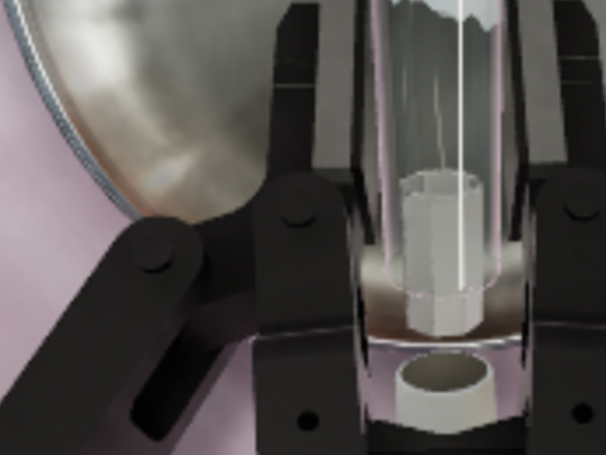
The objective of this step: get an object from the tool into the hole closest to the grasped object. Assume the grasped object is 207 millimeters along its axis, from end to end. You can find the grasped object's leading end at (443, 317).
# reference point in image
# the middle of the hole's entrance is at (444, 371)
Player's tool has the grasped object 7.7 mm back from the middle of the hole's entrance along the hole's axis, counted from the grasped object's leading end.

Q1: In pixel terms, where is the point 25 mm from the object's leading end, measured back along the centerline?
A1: (440, 190)

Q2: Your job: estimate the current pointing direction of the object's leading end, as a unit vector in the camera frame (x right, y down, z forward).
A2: [0.00, 0.84, 0.54]

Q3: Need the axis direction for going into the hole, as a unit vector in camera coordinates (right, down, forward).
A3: [0.03, 0.89, 0.46]

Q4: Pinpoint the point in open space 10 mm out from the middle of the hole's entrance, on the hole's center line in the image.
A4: (441, 321)

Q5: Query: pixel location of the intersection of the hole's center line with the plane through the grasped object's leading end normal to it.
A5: (442, 333)

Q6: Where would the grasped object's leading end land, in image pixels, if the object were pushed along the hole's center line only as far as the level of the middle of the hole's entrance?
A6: (445, 354)

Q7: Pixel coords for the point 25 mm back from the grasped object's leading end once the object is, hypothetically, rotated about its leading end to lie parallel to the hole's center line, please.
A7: (436, 185)

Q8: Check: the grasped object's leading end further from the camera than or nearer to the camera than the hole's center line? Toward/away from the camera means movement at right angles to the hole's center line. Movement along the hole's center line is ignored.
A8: further

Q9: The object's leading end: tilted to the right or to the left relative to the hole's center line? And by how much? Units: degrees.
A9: 2 degrees left
